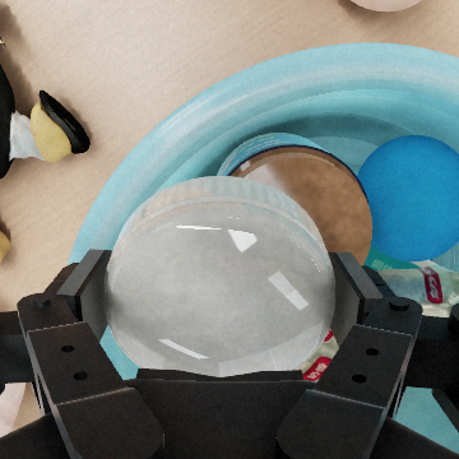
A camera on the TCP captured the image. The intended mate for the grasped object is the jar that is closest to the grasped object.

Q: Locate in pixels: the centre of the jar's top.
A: (295, 237)
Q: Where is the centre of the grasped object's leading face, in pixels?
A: (219, 274)
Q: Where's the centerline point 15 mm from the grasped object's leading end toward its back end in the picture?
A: (219, 302)
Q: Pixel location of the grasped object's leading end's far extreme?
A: (240, 349)
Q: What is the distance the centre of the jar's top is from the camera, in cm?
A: 18.2 cm
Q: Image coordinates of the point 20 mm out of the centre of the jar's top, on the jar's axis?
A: (303, 255)
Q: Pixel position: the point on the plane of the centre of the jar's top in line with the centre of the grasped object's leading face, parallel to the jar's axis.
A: (220, 245)
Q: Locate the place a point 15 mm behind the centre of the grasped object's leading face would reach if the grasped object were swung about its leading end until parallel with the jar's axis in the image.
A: (219, 293)
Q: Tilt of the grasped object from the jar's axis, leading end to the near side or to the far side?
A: Near side
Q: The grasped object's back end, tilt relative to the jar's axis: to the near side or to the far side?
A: Far side
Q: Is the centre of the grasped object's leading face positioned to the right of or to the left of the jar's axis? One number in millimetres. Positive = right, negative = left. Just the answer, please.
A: -28.9
